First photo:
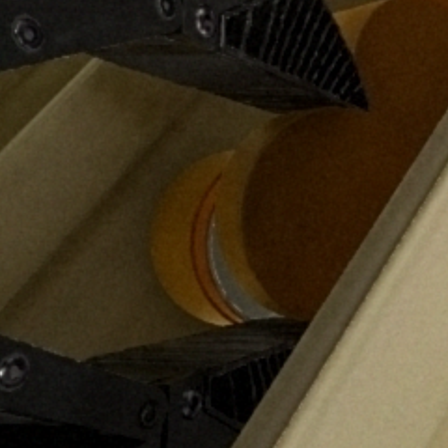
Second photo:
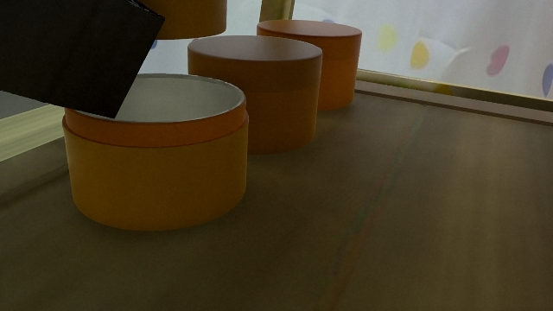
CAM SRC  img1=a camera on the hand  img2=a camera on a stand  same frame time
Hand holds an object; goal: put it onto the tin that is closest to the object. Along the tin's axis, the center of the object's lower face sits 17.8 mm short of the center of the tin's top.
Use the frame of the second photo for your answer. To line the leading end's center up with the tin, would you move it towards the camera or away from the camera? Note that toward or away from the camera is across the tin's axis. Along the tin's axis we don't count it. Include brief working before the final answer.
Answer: The second photo: leading end at (133,24), tin at (158,93)
The first photo: leading end at (321,215), tin at (303,241)
Let g be the gap along the axis, d the offset away from the second photo's camera, and s the offset to the right in the second photo
s ≈ -6.1 mm
In the second photo it looks 19.2 mm out along the axis: 0.96 g + 0.28 d + 0.01 s = 19.2
In the first photo it looks -6.9 mm across the axis (down is positive): -0.99 d - 0.11 s = -6.9
Solving: g = 17.8 mm, d = 7.6 mm
Final answer: towards
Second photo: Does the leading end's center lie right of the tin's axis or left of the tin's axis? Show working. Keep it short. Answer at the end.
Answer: Leading end at (133,24), tin at (158,93)
Gap along the axis ≈ 17.8 mm
Pushed straight on, it lands at (136,86)
Its miss has a component of 21.9 px left
Scale that way ≈ 3.57 px/mm
Offset = 21.9 / 3.57 = 6.1 mm
Final answer: left
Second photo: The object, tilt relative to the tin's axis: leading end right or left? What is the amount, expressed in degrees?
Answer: left, 1 degree
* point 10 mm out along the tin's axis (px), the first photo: (325,243)
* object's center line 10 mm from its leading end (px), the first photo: (346,215)
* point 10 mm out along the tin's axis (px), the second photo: (157,58)
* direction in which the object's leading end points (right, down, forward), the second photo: [-0.07, 0.92, 0.38]
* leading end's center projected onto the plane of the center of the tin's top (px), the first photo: (281,213)
